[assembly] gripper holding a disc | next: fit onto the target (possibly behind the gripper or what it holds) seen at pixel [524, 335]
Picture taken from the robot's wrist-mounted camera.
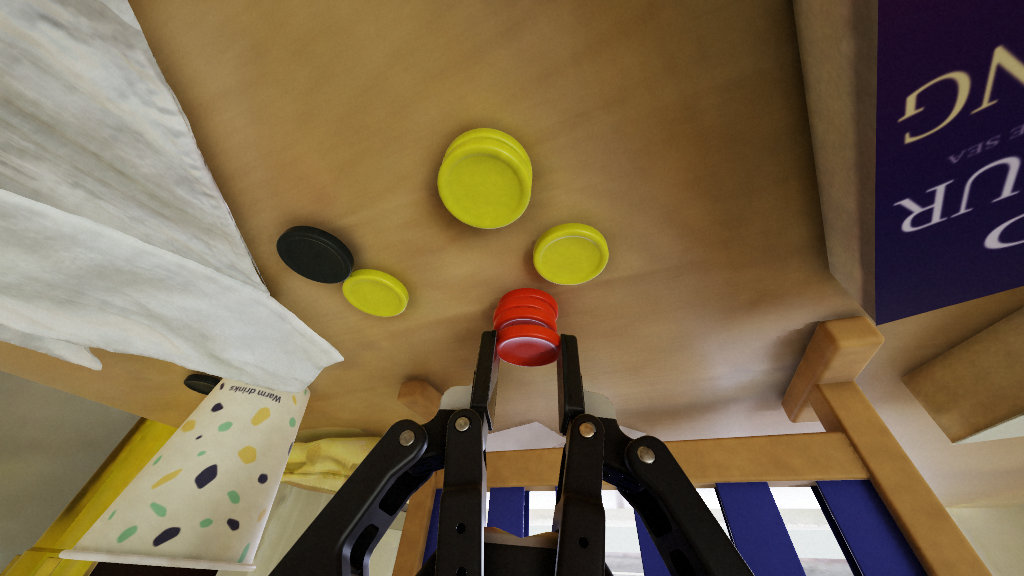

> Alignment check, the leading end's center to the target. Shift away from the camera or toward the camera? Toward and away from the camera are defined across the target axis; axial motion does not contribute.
away
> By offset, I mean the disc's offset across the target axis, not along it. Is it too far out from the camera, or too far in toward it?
Too far in toward the camera, 5.1 mm.
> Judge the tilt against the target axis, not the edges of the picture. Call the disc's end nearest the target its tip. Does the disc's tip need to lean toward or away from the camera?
It needs to lean away from the camera.
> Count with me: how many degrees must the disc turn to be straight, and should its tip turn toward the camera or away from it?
4 degrees, away from the camera.
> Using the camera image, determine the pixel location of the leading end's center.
(528, 341)
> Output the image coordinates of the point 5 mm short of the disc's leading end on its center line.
(527, 351)
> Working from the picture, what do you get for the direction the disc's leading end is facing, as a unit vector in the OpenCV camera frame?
[0.07, -0.78, 0.62]
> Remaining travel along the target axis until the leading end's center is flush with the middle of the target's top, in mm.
6.7 mm
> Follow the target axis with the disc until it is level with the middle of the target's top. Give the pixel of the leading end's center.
(528, 329)
